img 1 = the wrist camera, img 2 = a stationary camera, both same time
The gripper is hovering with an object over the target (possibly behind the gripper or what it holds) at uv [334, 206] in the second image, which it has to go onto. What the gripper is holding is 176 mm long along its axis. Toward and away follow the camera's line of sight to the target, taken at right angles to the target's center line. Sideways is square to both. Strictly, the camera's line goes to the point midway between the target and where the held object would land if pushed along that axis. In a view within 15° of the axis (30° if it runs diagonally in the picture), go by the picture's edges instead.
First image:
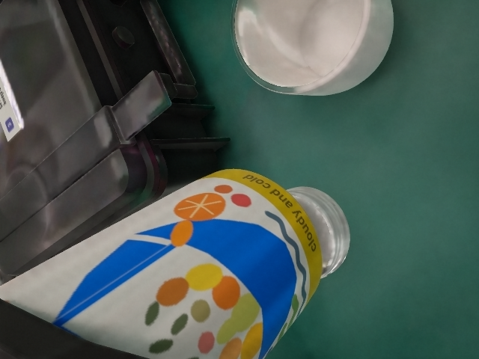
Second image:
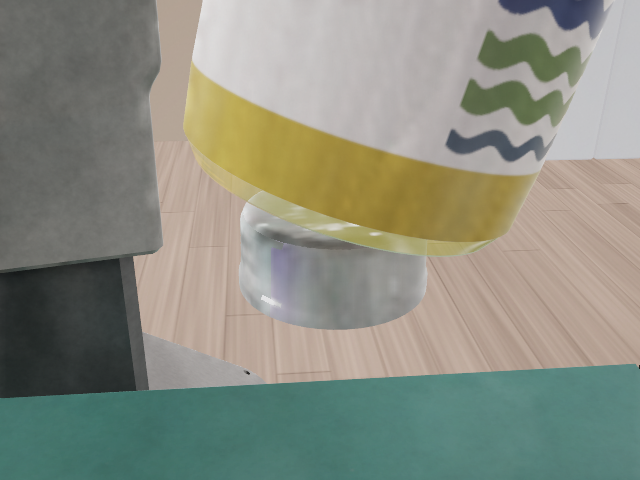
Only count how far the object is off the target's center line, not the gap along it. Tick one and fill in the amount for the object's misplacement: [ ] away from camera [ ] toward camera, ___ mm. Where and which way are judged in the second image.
Toward camera, 10 mm
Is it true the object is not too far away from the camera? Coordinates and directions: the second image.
Yes
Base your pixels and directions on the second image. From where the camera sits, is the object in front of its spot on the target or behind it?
in front
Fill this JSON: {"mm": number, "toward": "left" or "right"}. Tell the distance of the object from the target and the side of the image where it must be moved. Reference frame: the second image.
{"mm": 2, "toward": "left"}
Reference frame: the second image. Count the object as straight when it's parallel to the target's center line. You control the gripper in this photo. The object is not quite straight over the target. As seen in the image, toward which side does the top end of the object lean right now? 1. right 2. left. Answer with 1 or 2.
1
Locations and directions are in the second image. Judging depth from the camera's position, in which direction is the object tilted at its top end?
Away from the camera's position
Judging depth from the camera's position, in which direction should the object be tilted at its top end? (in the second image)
Toward the camera's position
